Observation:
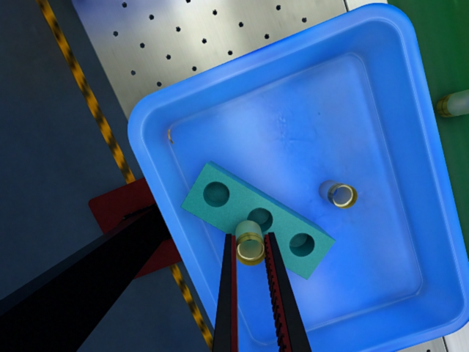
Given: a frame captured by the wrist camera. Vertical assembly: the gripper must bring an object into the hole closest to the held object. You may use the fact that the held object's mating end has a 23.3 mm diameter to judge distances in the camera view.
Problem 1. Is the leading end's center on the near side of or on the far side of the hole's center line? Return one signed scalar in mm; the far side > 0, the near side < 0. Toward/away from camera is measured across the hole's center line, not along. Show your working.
Leading end at (248, 231), hole at (260, 220)
Gap along the axis ≈ 2.6 mm
Pushed straight in, it lands at (248, 230)
Its miss has a component of 7.0 px to the far side
Scale that way ≈ 1.03 px/mm
Offset = 7.0 / 1.03 = 6.8 mm
Answer: 6.8
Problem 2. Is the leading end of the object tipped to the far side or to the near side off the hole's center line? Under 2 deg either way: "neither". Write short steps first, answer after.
If it were straight, the object would be seen about 25° from end-on
It's seen about 31° from end-on
Its back end leans 31 - 25 = 6° to the far side, so its leading end points to the near side
Answer: near side
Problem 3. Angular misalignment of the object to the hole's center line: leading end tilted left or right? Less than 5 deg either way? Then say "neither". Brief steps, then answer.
Leading end at (248, 231)
30 mm back along its center line: (250, 252)
If it were straight, that would be at (251, 248)
The difference has a component of 1.4 px left
At about 1.32 px/mm, that's 1.4 / 1.32 = 1.1 mm
Its back end leans asin(1.1 / 30) = 2° that way, so its leading end points right
Answer: neither
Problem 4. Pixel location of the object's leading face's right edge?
(260, 228)
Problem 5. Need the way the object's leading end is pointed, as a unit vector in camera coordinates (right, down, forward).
[0.01, -0.24, 0.97]
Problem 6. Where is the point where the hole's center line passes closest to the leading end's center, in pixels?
(260, 221)
